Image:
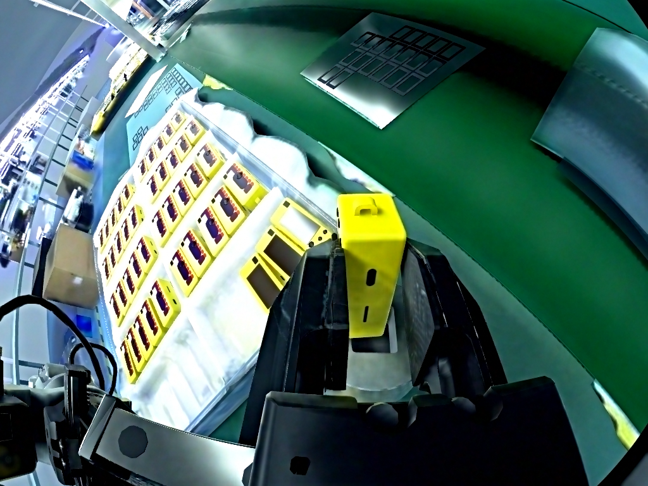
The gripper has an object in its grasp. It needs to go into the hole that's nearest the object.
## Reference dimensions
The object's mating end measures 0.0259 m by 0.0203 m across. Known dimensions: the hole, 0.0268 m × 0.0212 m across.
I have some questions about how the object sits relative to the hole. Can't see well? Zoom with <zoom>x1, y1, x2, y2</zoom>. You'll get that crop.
<zoom>260, 170, 500, 410</zoom>
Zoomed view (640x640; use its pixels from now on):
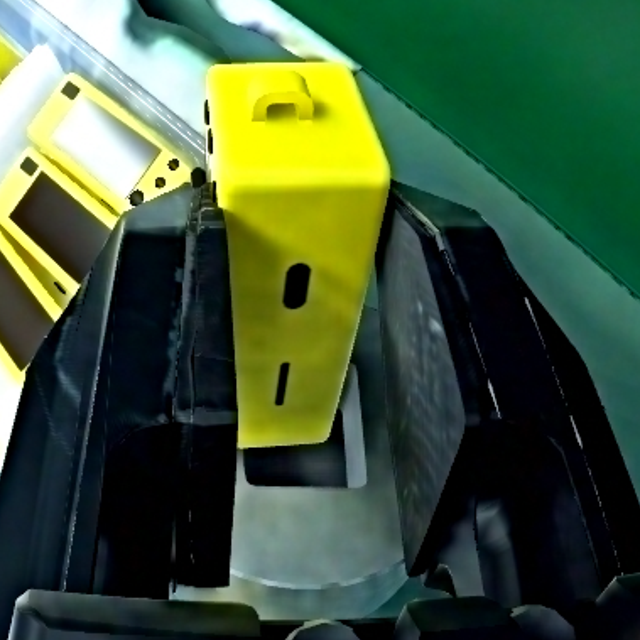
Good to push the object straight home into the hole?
No. Roll the object 5.8° clockwise, as seen from its back end. Shift the object 8.2 mm right and 4.0 mm towards the camera. Then guide it straight in.
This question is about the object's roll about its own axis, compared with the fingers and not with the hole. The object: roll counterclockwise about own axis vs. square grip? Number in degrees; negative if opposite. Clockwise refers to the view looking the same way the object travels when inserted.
5.3
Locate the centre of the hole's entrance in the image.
(303, 420)
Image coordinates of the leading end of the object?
(263, 389)
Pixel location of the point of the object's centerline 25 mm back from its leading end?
(274, 299)
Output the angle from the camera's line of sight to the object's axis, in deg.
34.4
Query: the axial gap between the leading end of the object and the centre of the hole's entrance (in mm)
1.4
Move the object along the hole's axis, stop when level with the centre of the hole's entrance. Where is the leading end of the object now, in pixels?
(262, 394)
